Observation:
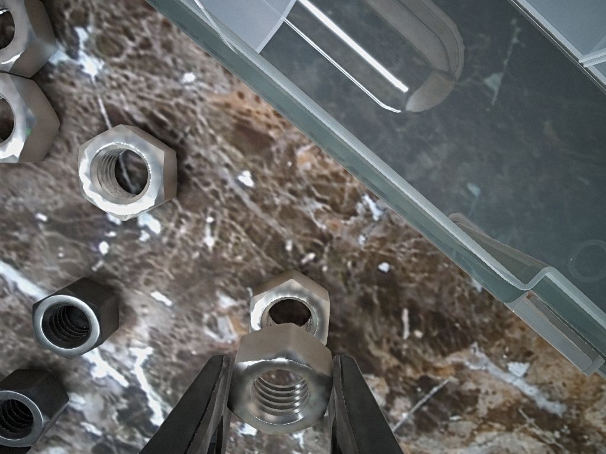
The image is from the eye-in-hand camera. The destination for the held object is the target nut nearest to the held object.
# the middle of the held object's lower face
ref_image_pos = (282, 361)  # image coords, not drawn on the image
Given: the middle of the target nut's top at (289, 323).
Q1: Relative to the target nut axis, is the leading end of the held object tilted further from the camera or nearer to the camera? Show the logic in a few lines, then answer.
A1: If it were straight, the held object would be seen about 31° from end-on
It's seen about 40° from end-on
Its rear end leans 40 - 31 = 9° further from the camera, so its leading end points nearer to the camera
Answer: Nearer
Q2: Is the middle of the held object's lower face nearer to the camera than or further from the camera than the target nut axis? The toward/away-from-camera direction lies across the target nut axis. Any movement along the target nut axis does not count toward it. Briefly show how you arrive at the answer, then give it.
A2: Leading end at (282, 361), target nut at (289, 323)
Gap along the axis ≈ 13.6 mm
Pushed straight on, it lands at (284, 337)
Its miss has a component of 14.5 px further from the camera
Scale that way ≈ 3.11 px/mm
Offset = 14.5 / 3.11 = 4.7 mm
Answer: Further
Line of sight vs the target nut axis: 25°
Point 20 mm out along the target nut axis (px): (285, 358)
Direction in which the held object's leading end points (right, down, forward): [0.00, -0.36, 0.93]
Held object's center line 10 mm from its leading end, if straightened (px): (279, 383)
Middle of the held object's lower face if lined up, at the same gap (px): (286, 345)
